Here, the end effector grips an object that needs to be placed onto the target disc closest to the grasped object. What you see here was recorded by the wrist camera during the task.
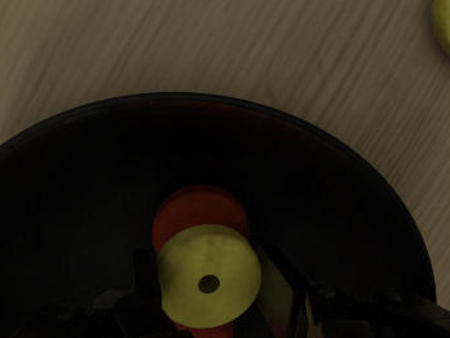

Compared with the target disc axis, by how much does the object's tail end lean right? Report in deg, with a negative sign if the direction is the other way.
7.8
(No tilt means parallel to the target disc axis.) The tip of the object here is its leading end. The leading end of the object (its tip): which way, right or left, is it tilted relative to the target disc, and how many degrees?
Left, 7.8°
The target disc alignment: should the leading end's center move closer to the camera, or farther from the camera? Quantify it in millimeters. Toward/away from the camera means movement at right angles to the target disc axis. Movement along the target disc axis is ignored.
closer, 6.7 mm
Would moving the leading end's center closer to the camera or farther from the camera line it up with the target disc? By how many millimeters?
closer, 6.7 mm
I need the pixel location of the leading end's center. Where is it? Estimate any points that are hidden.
(204, 270)
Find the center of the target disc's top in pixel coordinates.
(201, 238)
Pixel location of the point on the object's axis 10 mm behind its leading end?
(209, 284)
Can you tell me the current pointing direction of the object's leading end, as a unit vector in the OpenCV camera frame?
[-0.04, -0.35, 0.93]
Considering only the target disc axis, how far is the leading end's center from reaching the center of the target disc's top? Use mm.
13.2 mm
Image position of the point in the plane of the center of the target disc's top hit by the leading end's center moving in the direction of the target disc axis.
(202, 254)
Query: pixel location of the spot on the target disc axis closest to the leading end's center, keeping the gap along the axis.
(203, 253)
